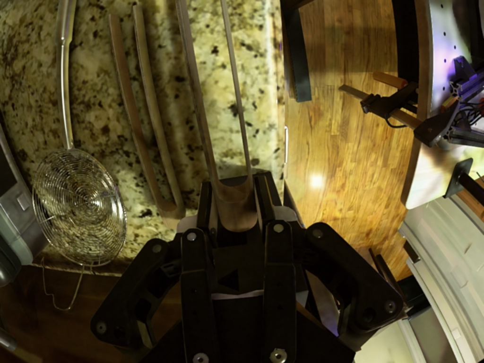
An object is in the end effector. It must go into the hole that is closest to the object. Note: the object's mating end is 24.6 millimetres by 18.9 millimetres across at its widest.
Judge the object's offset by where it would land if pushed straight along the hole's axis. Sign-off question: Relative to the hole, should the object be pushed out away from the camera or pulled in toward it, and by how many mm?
In toward the camera, 2.7 mm

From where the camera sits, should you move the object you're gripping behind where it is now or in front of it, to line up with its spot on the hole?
In front

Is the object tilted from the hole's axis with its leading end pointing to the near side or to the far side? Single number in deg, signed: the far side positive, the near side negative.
-1.4
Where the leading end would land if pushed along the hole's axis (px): (242, 230)
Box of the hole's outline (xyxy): [211, 224, 247, 248]
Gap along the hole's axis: 7.7 mm
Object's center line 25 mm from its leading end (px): (235, 195)

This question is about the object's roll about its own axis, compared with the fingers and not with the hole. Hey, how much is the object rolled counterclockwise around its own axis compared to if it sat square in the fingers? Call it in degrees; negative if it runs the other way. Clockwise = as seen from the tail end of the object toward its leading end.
0.8

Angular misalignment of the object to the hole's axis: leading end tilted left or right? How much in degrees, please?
0.8° left
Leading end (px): (240, 223)
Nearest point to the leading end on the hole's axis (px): (227, 229)
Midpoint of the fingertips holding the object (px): (234, 189)
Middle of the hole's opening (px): (228, 236)
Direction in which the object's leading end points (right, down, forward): [0.13, 0.84, 0.53]
